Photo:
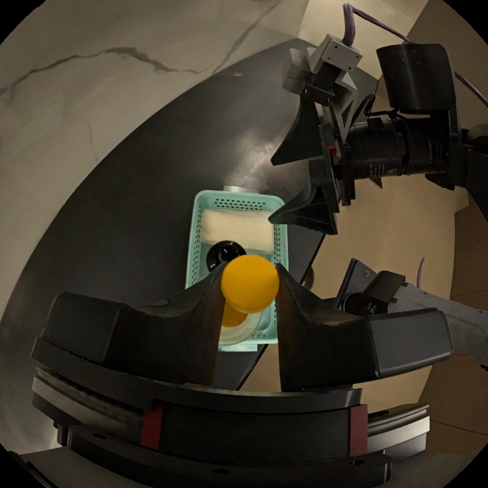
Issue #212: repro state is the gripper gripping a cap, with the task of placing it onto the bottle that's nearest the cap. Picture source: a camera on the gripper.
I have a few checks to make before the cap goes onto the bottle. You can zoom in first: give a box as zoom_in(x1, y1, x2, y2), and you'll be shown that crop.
zoom_in(160, 220, 290, 350)
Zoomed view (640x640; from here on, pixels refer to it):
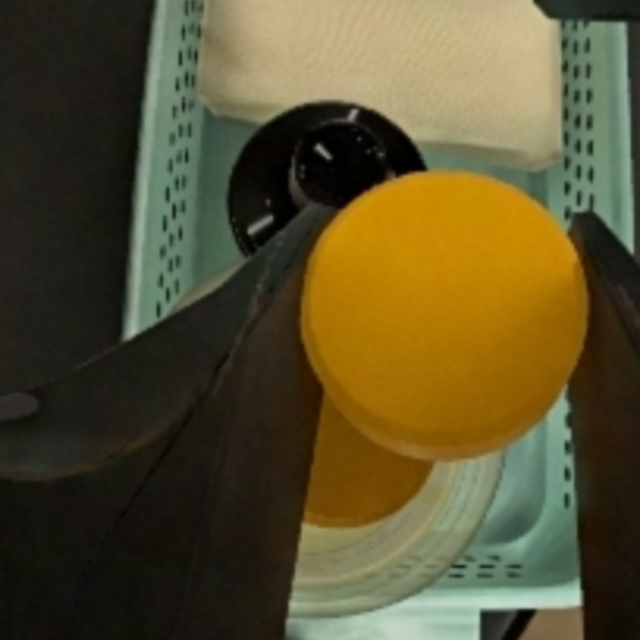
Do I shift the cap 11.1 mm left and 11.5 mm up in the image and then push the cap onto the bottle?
No. That move goes the wrong way. Swing the cap's tail end 10° right and 8° down in the image, pivoting on its leading end. Shift the cap 11.1 mm left and 11.5 mm down in the image. Then slide it straight on.
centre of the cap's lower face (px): (445, 332)
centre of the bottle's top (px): (342, 426)
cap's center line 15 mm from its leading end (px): (443, 300)
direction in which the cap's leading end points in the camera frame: [0.04, 0.43, 0.90]
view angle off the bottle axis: 4°
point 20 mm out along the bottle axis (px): (353, 424)
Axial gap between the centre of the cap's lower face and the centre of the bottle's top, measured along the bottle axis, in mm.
Unclear from nearly end-on: about 10 to 27 mm. A side view would settle it.
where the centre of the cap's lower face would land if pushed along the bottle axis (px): (419, 349)
